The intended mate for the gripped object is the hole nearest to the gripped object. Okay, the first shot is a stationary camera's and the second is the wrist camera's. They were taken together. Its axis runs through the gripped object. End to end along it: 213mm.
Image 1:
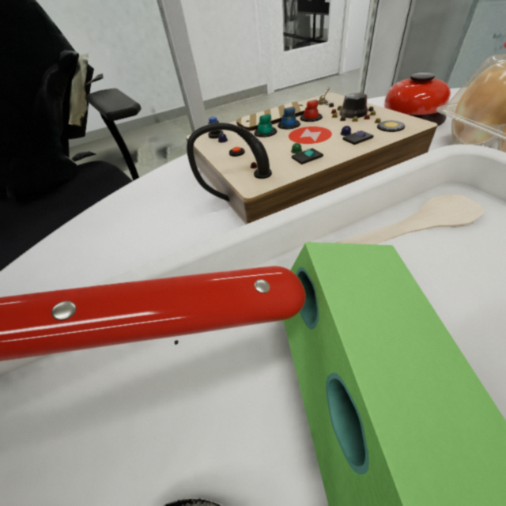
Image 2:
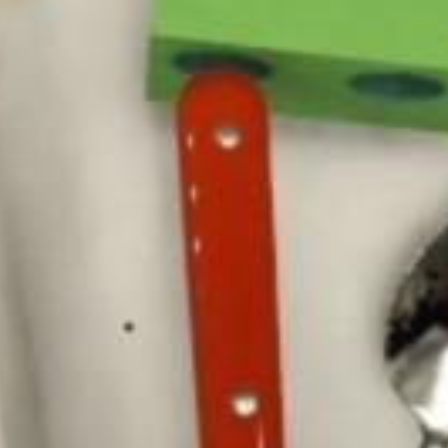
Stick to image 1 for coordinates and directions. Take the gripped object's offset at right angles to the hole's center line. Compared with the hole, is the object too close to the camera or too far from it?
Too close

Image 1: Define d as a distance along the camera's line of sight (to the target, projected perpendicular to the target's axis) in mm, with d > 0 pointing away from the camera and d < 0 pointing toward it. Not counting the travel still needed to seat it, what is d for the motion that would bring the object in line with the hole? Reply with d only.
2.8

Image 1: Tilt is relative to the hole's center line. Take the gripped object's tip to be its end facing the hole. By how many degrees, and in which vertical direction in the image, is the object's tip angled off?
5.7° up

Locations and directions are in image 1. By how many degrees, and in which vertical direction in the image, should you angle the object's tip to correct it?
5.7° down

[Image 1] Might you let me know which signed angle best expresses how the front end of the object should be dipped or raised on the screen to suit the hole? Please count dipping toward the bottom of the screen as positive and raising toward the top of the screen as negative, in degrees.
+5.7°

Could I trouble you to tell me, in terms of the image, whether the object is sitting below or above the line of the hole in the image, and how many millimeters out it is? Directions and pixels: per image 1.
Above, 2.8 mm

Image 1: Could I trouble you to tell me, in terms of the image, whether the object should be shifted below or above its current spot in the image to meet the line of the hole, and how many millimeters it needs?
Below, 2.8 mm

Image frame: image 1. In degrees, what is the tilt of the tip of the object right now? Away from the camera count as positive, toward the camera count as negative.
+5.7°
